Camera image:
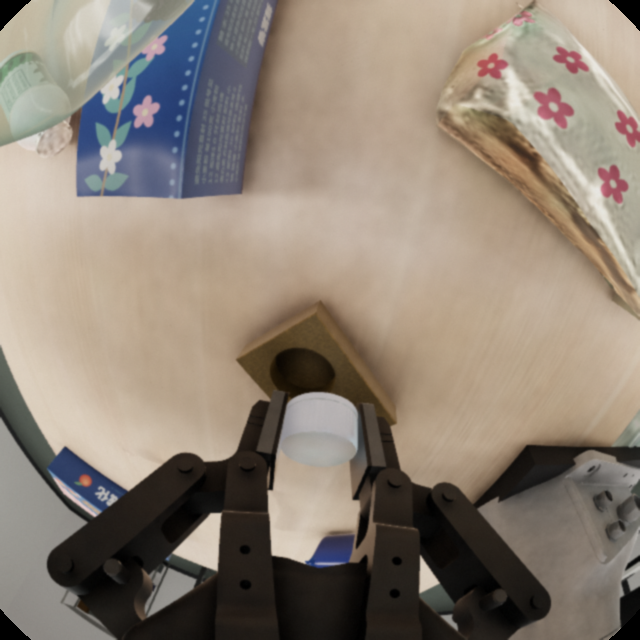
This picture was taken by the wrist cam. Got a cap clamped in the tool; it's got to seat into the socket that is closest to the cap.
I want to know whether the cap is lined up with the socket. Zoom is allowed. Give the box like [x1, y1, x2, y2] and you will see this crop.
[230, 270, 460, 500]
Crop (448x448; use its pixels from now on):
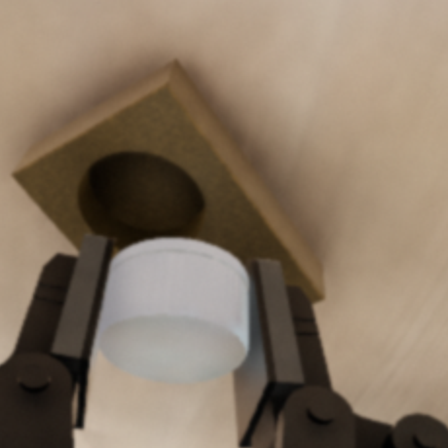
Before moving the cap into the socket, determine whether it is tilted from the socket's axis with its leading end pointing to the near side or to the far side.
near side
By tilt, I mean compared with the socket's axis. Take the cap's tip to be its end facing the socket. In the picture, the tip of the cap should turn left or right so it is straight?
right
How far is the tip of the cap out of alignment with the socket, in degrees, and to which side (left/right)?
6.4 degrees, left
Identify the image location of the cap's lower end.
(177, 281)
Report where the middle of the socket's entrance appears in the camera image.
(140, 207)
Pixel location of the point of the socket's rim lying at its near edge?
(152, 153)
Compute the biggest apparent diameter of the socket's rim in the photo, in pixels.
130
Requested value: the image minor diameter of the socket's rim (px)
101
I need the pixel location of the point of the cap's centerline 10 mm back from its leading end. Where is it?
(174, 320)
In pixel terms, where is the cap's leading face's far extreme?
(164, 317)
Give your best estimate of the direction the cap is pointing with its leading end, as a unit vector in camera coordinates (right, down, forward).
[0.07, -0.59, 0.80]
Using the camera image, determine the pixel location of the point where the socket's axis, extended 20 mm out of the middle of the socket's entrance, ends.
(122, 260)
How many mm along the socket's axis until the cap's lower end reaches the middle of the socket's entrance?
23.2 mm
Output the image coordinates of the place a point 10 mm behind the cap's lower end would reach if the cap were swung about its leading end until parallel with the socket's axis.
(170, 315)
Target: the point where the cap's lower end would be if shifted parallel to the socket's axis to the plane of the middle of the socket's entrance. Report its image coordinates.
(190, 217)
